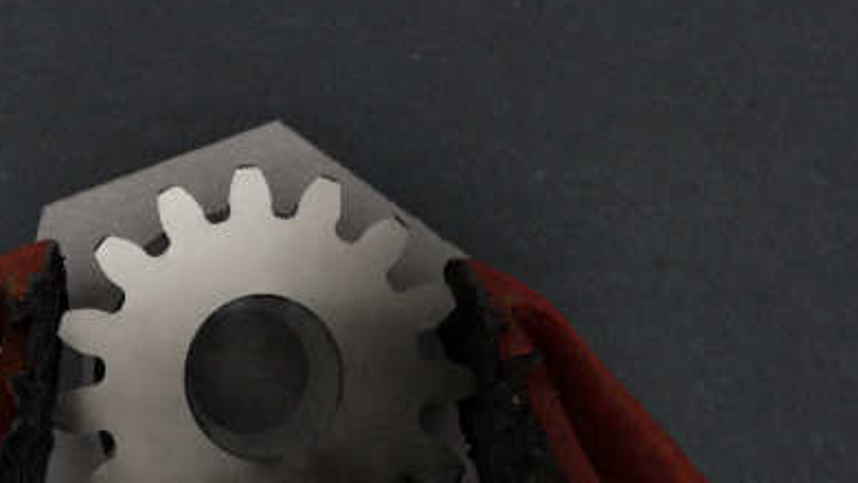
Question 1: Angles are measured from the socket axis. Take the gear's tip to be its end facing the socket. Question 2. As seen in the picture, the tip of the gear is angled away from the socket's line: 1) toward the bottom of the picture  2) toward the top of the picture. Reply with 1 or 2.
2

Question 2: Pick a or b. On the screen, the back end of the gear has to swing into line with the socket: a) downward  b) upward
b
